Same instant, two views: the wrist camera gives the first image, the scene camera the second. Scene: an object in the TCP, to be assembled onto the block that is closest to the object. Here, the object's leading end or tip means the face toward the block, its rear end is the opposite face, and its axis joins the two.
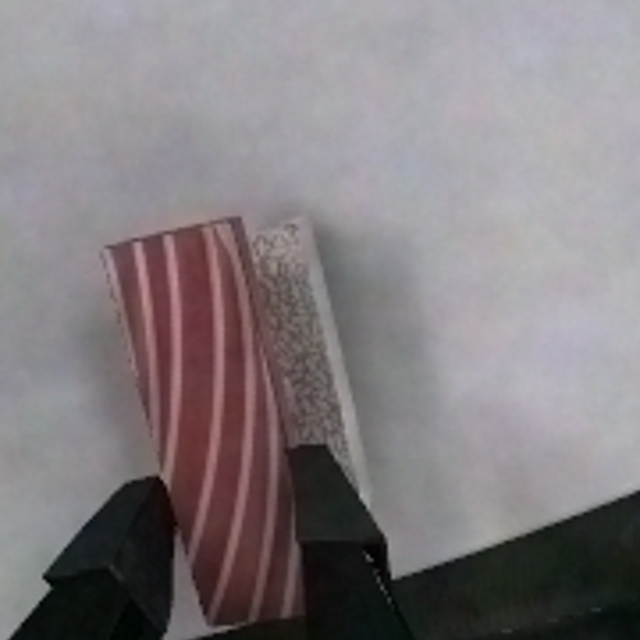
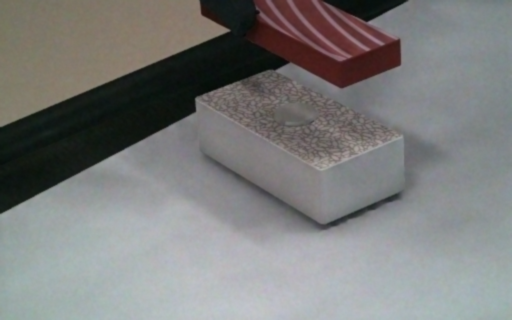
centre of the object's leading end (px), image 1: (228, 422)
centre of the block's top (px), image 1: (257, 398)
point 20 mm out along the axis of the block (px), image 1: (239, 427)
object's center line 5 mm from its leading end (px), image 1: (223, 430)
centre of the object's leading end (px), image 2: (297, 39)
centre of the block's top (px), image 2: (295, 112)
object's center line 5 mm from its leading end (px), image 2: (296, 25)
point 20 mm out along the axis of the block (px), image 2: (292, 58)
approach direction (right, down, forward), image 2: [0.05, 0.88, 0.47]
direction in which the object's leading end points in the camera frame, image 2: [0.06, 0.87, 0.49]
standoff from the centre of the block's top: 28.4 mm
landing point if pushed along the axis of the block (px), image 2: (301, 116)
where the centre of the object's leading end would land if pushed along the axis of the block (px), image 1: (255, 381)
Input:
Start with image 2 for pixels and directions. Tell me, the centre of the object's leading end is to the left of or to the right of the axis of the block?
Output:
right
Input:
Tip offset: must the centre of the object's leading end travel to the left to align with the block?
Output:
yes
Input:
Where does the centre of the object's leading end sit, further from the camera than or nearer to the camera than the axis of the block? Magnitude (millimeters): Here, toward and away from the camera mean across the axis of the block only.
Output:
nearer, 3.4 mm
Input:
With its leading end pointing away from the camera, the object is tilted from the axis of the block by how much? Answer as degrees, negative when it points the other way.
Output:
1.2
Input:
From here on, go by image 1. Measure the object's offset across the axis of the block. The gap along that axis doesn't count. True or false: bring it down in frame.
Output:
True
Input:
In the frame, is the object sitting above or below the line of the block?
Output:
Above
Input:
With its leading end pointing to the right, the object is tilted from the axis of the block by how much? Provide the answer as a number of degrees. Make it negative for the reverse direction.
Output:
-0.6
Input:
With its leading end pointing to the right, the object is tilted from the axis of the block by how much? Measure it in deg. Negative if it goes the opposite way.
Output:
-0.6
